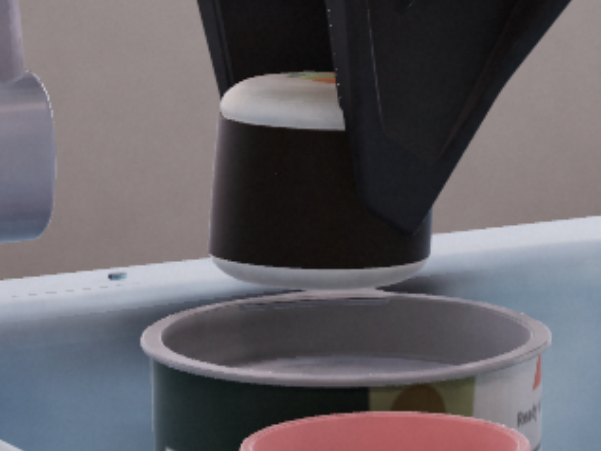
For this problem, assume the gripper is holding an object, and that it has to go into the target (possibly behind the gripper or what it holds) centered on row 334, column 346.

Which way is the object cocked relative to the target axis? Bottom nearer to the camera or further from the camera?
nearer
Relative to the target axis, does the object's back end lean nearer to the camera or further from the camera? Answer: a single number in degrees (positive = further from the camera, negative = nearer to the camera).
3
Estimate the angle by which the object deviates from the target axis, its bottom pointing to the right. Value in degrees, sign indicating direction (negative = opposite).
-3
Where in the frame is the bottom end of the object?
(317, 282)
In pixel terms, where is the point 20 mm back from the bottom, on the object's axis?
(322, 158)
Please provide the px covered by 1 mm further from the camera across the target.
1.3
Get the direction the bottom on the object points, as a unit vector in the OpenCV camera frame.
[-0.05, 0.97, 0.22]
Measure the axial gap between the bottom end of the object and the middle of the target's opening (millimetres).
9.0
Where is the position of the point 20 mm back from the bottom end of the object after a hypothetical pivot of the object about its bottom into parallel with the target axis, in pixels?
(315, 159)
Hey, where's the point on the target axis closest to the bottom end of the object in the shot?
(345, 280)
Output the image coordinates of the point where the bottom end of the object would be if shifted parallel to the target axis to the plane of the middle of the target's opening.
(318, 336)
